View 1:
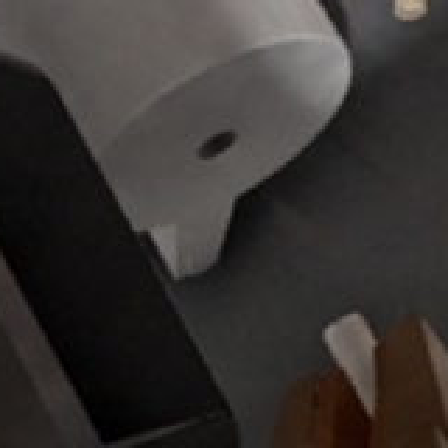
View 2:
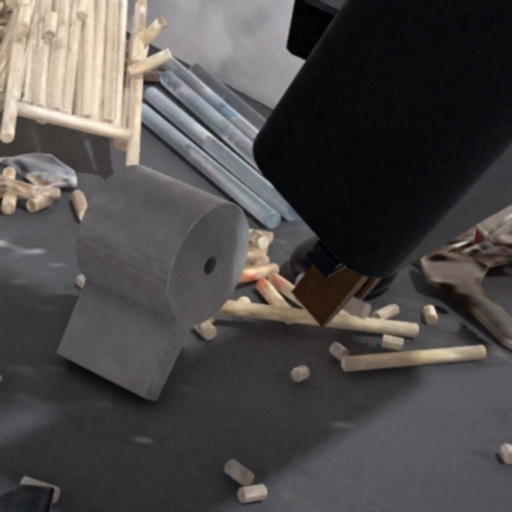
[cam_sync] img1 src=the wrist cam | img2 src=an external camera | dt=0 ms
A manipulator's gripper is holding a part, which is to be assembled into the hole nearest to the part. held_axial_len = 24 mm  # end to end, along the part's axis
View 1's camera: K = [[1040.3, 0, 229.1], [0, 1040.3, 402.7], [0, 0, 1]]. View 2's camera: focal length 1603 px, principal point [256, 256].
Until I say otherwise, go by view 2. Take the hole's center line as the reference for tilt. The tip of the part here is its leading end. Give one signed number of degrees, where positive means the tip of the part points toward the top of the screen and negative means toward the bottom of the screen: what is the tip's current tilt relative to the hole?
2
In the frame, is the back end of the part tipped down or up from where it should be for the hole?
down
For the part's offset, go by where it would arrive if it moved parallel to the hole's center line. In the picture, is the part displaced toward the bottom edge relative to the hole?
No
